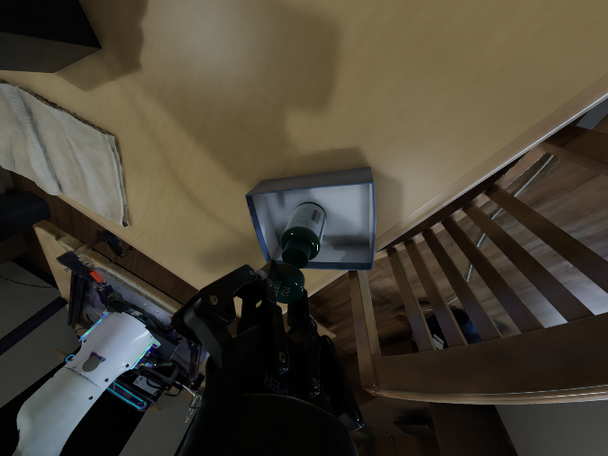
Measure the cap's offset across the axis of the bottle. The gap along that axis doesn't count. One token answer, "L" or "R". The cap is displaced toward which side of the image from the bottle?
L
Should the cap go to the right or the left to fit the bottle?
It should go to the right.
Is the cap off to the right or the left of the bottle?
It's off to the left.
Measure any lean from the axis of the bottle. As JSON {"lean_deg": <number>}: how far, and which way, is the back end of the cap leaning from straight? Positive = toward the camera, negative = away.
{"lean_deg": 4}
